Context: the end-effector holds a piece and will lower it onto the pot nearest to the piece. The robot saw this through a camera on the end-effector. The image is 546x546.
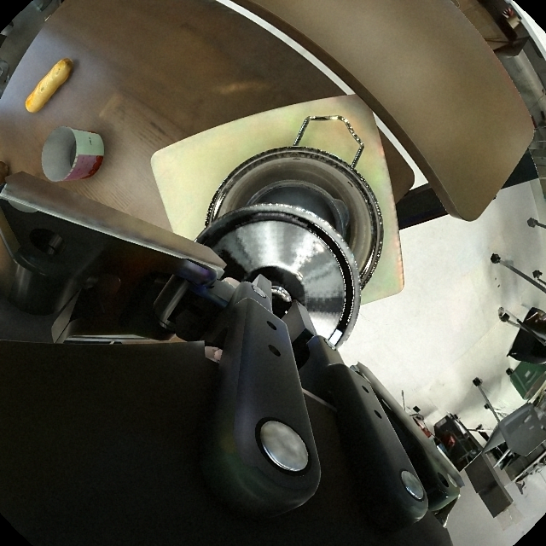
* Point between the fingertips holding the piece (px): (269,305)
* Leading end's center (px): (270,299)
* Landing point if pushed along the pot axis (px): (270,289)

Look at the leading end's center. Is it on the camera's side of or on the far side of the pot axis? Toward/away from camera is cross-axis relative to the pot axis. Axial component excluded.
Far side
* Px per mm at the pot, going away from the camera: 1.8
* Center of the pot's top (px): (296,241)

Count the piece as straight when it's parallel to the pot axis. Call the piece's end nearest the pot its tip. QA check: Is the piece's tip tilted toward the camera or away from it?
The tip is tilted 13° away from the camera.
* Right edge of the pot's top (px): (384,229)

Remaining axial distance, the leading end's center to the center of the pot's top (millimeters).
Unclear from nearly end-on: about 11 to 25 mm. A look from the side would help.
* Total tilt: 14 deg
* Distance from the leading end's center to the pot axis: 31.0 mm
